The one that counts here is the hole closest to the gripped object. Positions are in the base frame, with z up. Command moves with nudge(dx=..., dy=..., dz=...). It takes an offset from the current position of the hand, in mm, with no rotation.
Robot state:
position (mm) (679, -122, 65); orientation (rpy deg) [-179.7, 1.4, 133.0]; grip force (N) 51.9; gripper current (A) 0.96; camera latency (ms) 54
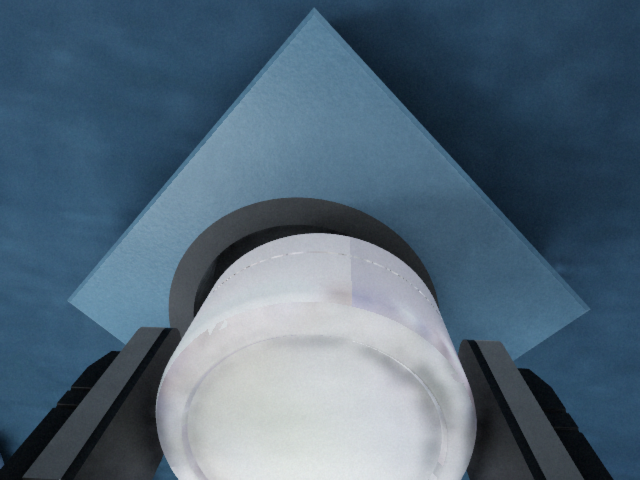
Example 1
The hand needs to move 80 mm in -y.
nudge(dx=0, dy=-80, dz=0)
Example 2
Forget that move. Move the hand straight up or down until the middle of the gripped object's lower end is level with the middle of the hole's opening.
nudge(dx=0, dy=0, dz=-15)
